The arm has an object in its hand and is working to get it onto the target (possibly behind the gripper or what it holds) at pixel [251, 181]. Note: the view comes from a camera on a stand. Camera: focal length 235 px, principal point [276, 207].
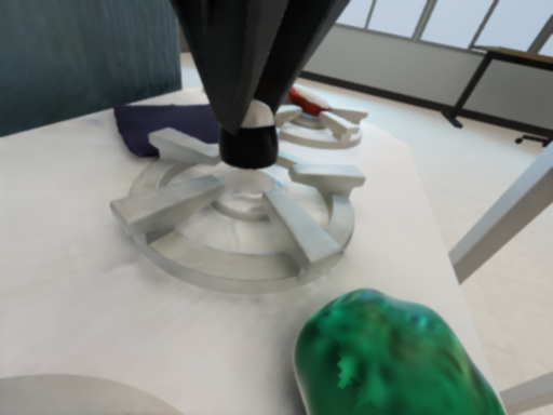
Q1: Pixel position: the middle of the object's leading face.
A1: [247, 159]
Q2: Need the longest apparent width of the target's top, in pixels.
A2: 60
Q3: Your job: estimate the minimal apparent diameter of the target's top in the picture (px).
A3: 32
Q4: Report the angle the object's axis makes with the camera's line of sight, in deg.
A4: 71.4
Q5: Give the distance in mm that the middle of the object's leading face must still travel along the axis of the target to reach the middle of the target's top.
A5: 17.0 mm
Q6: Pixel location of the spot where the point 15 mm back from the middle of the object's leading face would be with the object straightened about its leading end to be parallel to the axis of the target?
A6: [250, 131]
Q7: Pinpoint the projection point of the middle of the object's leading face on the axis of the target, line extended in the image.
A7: [253, 155]
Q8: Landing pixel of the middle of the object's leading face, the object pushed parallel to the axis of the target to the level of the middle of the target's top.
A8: [245, 185]
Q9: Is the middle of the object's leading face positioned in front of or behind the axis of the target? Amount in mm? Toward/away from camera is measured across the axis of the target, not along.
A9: 4.8 mm in front
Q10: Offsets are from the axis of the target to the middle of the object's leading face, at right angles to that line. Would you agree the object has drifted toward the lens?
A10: Yes
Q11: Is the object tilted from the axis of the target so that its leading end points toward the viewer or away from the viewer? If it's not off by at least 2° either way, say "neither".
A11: Toward
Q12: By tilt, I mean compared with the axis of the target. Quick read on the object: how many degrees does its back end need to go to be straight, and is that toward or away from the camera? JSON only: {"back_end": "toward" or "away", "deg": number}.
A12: {"back_end": "toward", "deg": 8.6}
